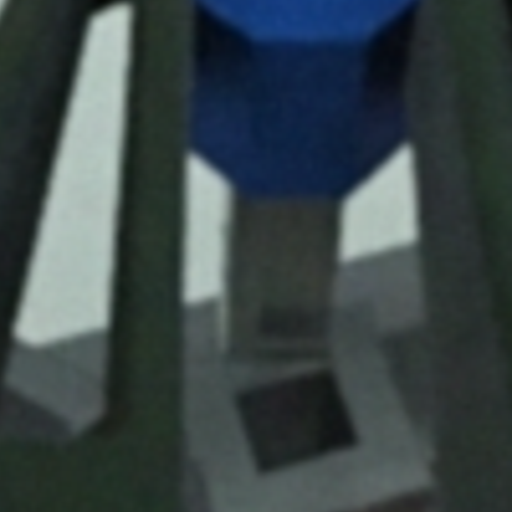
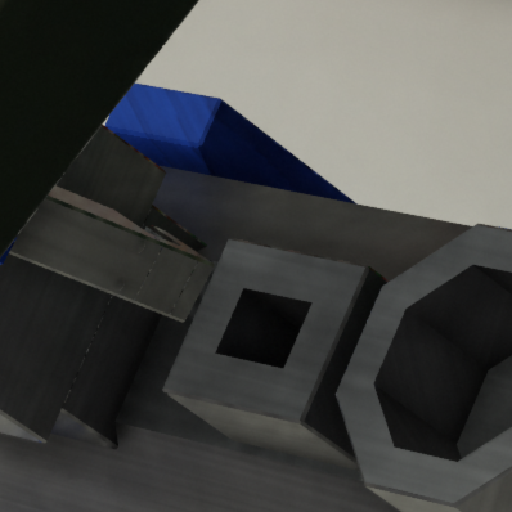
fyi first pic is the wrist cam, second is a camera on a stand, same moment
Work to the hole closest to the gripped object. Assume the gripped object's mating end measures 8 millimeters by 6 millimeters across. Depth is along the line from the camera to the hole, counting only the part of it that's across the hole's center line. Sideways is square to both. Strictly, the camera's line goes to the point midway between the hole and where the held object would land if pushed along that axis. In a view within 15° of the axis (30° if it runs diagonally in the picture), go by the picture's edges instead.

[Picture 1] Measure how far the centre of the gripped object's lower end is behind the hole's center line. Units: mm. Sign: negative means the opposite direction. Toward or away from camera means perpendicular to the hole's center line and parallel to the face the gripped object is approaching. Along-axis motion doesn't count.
0.4

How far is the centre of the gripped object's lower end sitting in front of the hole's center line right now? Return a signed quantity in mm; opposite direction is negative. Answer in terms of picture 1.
-0.4

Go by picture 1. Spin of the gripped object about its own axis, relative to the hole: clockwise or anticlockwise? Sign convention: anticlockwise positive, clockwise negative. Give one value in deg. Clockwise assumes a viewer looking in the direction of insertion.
-16

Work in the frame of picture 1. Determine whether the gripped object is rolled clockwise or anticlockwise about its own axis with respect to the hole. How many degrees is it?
16 deg clockwise

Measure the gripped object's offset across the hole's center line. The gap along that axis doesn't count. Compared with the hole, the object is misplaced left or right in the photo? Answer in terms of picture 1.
Left

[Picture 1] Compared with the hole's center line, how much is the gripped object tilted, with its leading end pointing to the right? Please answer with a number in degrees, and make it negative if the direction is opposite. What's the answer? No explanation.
3

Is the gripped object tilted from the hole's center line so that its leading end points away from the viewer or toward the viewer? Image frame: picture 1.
Toward

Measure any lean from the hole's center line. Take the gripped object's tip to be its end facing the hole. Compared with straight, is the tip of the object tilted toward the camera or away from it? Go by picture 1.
The tip is tilted 10° toward the camera.
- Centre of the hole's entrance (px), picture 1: [295, 419]
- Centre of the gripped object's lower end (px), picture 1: [274, 328]
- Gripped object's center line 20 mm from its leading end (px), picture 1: [284, 161]
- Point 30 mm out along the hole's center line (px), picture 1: [325, 255]
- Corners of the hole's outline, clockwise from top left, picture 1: [230, 393], [331, 364], [362, 445], [258, 475]
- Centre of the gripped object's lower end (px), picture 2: [175, 277]
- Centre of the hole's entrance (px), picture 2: [263, 328]
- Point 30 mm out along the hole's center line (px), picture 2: [68, 186]
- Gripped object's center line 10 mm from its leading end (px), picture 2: [99, 246]
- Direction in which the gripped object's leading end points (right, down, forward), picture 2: [0.67, 0.26, 0.69]
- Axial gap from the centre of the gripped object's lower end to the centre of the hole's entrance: 15.4 mm
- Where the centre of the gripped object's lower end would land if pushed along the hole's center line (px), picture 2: [273, 348]
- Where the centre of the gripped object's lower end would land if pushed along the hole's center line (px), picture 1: [262, 406]
